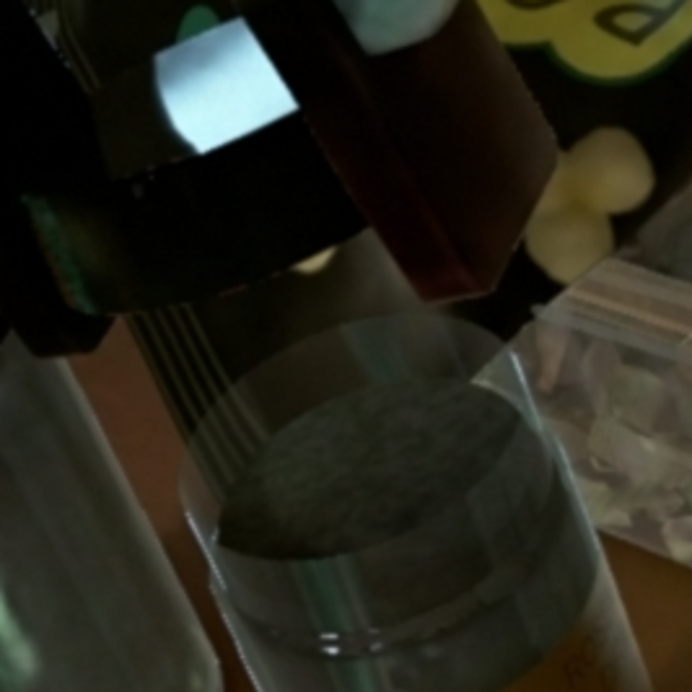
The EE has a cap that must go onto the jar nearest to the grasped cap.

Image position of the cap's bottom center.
(266, 202)
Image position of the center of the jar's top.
(373, 488)
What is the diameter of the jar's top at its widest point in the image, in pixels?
334 px
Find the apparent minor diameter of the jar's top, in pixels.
206 px
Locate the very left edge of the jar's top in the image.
(218, 554)
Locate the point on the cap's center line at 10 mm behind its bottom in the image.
(226, 111)
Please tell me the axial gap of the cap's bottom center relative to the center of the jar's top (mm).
40.8 mm
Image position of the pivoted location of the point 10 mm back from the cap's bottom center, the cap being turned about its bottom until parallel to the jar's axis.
(231, 120)
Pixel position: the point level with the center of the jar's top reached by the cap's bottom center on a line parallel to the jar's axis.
(392, 501)
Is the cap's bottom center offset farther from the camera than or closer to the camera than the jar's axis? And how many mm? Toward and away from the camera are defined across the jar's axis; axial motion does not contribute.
Closer, 3.4 mm
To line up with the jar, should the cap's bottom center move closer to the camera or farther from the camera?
Farther
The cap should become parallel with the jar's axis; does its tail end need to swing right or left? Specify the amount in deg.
Right, 1°
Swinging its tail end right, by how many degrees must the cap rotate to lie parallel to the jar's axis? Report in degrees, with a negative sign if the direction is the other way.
1
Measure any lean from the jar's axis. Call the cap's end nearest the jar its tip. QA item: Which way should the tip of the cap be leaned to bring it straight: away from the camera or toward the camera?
The tip should be leaned 15° away from the camera.
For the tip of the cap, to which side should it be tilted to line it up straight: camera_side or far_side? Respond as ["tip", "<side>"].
["tip", "far_side"]
